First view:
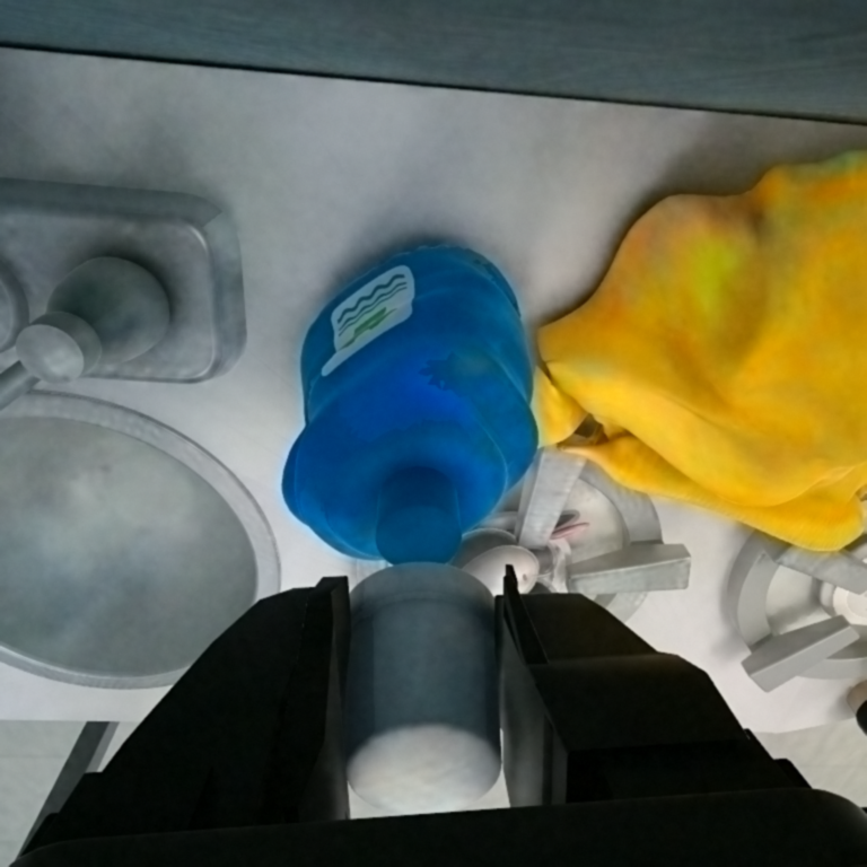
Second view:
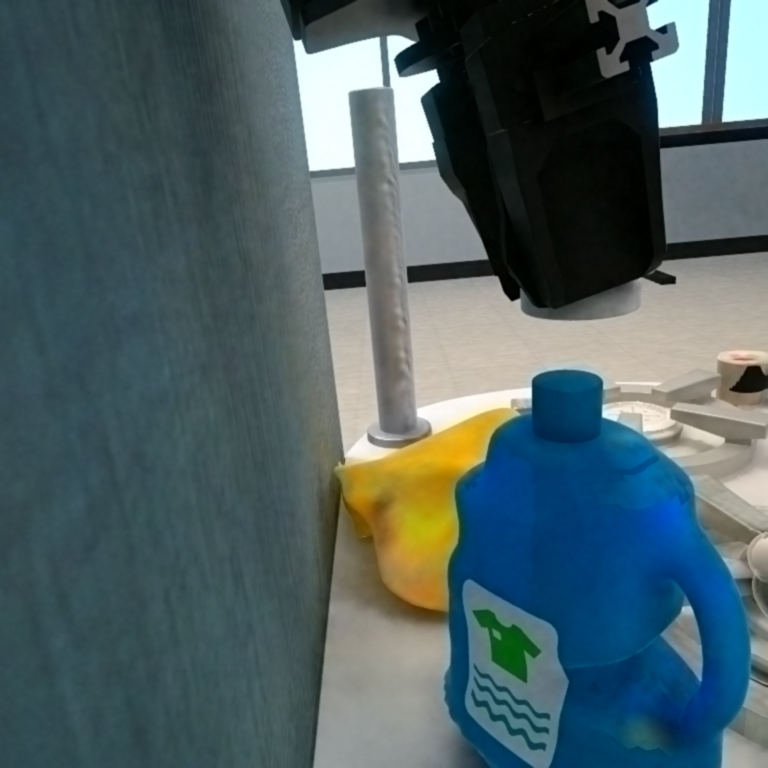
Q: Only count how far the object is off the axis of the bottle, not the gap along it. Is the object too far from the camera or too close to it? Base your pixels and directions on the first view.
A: Too far from the camera, by 2.7 mm.
